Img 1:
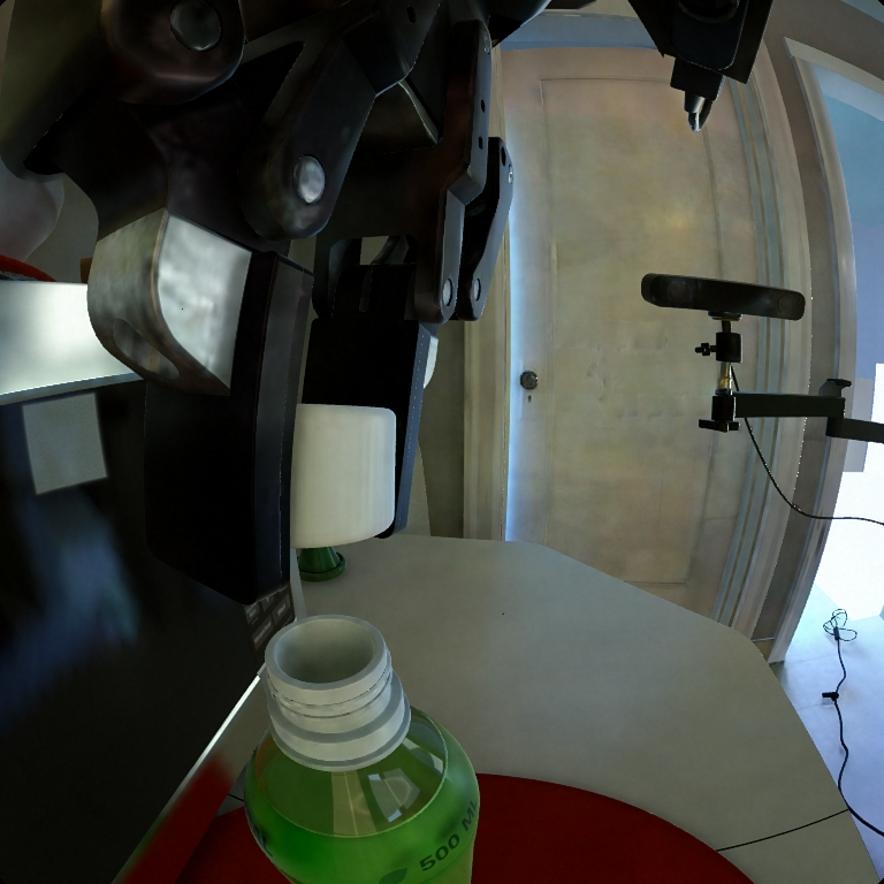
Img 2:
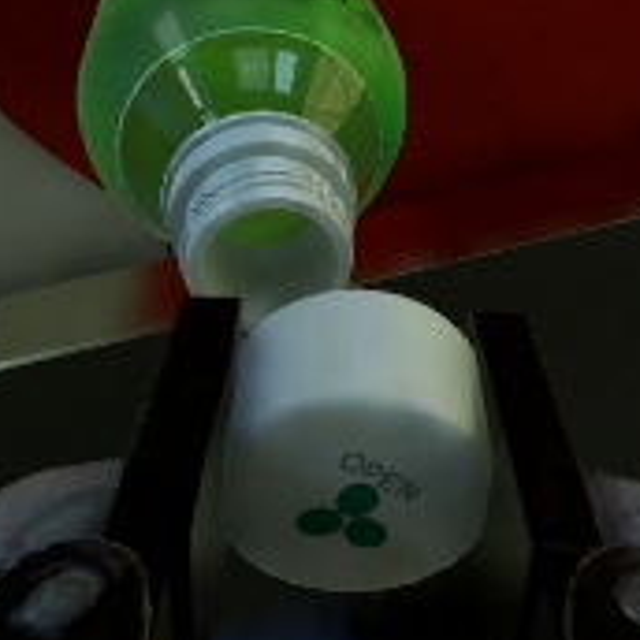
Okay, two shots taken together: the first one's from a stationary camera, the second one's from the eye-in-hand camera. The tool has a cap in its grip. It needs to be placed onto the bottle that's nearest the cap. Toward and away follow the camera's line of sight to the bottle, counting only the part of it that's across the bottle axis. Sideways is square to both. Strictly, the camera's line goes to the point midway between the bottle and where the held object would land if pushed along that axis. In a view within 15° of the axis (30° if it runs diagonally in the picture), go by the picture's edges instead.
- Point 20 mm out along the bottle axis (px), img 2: [283, 356]
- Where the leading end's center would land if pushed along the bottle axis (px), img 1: [323, 676]
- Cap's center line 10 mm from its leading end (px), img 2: [354, 450]

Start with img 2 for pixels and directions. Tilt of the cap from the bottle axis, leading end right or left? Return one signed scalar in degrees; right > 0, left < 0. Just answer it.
10

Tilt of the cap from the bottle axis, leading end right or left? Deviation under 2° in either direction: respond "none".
Right
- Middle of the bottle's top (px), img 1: [324, 647]
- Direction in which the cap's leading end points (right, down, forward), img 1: [-0.04, 1.00, 0.05]

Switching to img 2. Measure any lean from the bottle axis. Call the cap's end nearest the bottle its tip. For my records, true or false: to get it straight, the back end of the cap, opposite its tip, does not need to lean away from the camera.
False

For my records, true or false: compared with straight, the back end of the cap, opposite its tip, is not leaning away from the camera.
True
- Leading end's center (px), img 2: [355, 386]

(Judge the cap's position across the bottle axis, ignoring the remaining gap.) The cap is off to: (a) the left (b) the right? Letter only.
b

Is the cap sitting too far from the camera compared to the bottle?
No

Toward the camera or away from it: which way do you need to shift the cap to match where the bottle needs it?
Away
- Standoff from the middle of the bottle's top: 31.8 mm
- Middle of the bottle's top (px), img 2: [270, 269]
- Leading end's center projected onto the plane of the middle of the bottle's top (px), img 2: [320, 240]
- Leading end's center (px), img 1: [295, 521]
